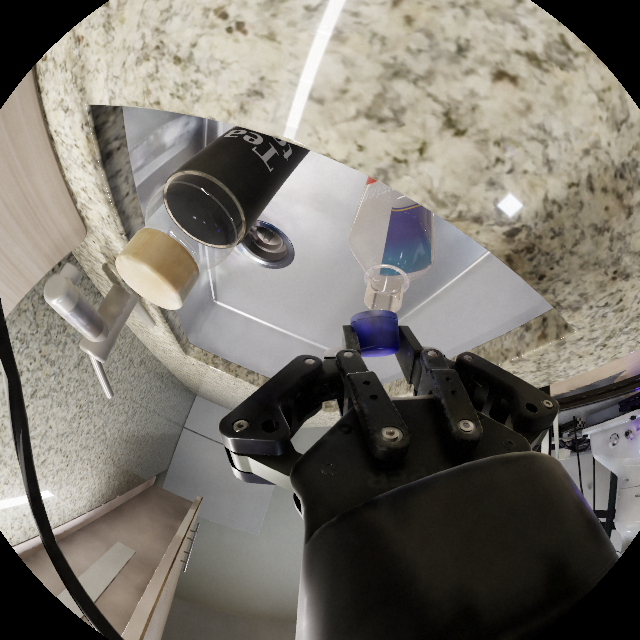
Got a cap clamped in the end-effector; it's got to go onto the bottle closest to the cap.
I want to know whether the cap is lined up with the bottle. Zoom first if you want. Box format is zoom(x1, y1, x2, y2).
zoom(330, 290, 440, 400)
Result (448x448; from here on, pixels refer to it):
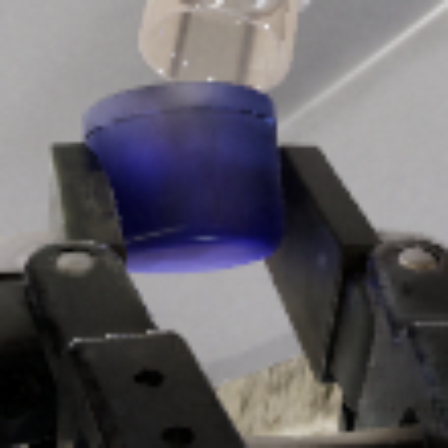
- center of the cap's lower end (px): (178, 113)
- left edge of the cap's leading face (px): (81, 118)
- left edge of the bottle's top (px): (138, 37)
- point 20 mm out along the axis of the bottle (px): (193, 158)
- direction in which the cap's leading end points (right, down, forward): [-0.01, -0.95, 0.31]
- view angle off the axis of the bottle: 54°

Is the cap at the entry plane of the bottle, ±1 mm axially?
no
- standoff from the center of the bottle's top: 11.5 mm
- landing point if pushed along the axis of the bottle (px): (190, 54)

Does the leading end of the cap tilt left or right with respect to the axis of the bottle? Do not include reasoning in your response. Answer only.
left

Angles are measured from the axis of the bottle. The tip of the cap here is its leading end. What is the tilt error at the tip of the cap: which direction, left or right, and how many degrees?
Left, 15°

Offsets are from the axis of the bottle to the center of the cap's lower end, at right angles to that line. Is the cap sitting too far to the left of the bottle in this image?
Yes

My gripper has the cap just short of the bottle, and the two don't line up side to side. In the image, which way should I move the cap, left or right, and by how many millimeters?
Right, 3.7 mm

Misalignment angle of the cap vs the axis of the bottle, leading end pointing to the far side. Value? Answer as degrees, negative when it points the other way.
-14

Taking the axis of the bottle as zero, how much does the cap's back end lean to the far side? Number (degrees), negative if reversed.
14
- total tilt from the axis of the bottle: 20°
